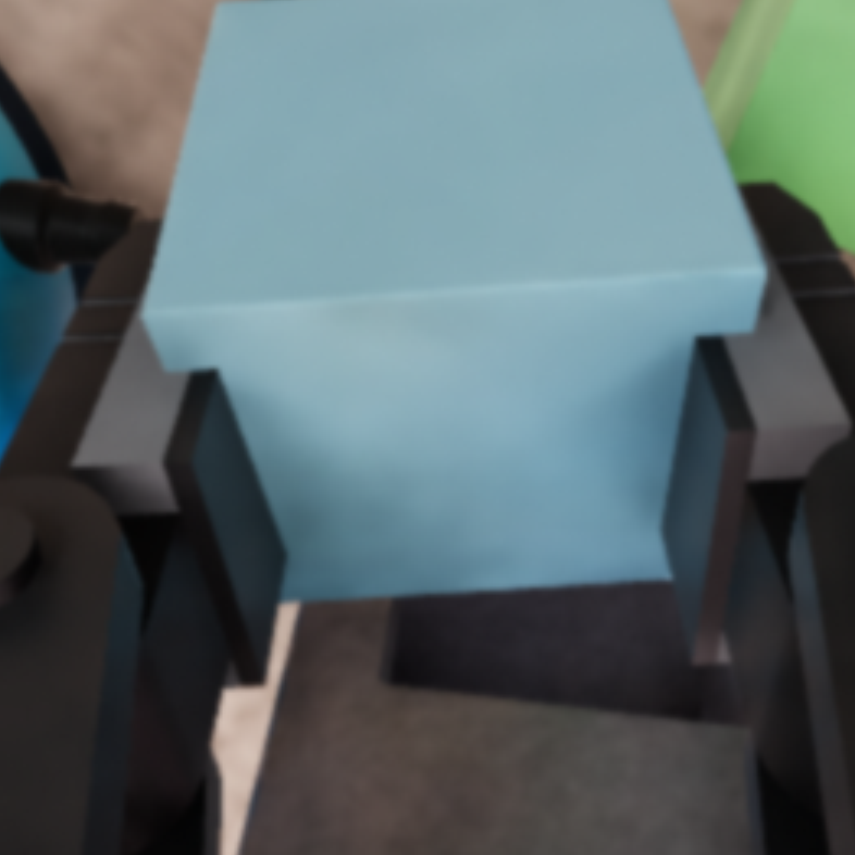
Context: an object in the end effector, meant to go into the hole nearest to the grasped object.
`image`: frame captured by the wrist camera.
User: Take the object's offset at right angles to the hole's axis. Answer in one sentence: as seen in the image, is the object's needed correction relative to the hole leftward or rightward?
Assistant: Its needed correction is rightward.

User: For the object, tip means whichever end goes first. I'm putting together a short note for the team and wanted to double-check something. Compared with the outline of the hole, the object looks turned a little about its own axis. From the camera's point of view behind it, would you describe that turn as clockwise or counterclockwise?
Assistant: Counterclockwise

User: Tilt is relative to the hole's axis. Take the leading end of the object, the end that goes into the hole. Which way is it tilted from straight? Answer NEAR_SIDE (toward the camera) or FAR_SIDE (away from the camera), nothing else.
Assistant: FAR_SIDE

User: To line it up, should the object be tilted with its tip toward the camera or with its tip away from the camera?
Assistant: Tilt it 11° with its tip toward the camera.

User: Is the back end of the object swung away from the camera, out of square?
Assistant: No

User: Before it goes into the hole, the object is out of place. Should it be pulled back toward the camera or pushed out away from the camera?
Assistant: Pushed out

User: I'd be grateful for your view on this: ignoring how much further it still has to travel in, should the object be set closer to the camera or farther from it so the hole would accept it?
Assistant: farther

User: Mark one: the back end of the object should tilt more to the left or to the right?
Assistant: right
